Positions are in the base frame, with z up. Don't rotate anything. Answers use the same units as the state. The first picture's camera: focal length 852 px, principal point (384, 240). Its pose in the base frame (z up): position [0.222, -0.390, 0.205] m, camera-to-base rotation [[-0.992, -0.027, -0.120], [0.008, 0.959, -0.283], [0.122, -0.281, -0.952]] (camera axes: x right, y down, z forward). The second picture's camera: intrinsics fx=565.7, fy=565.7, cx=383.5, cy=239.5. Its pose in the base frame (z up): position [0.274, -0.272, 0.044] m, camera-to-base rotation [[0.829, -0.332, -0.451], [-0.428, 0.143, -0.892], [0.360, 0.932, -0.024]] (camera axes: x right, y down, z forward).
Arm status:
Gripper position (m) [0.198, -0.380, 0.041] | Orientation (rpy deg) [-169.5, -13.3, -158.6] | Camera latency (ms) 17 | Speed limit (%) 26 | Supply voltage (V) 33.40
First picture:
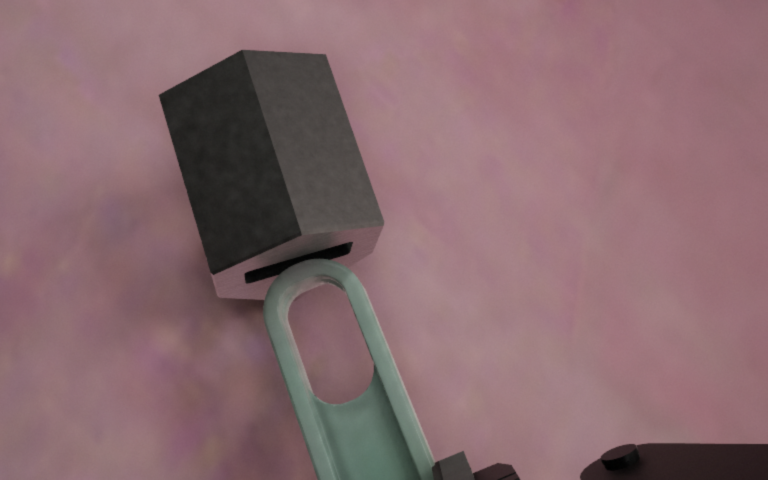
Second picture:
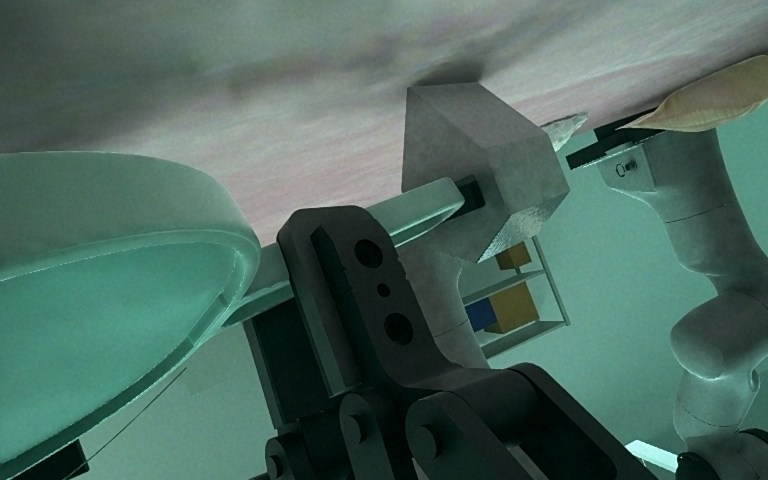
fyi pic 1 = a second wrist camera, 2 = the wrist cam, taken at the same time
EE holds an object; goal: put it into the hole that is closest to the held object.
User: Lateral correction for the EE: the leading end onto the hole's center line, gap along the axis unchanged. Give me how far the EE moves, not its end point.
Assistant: [0.000, 0.000, 0.001]
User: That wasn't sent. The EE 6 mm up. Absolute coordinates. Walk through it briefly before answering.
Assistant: Now at [0.198, -0.380, 0.041]
Move by [0.000, 0.000, 0.006]
x: 0.198 + 0.000 = 0.198
y: -0.380 + 0.000 = -0.380
z: 0.041 + 0.006 = 0.047
Answer: [0.198, -0.380, 0.047]
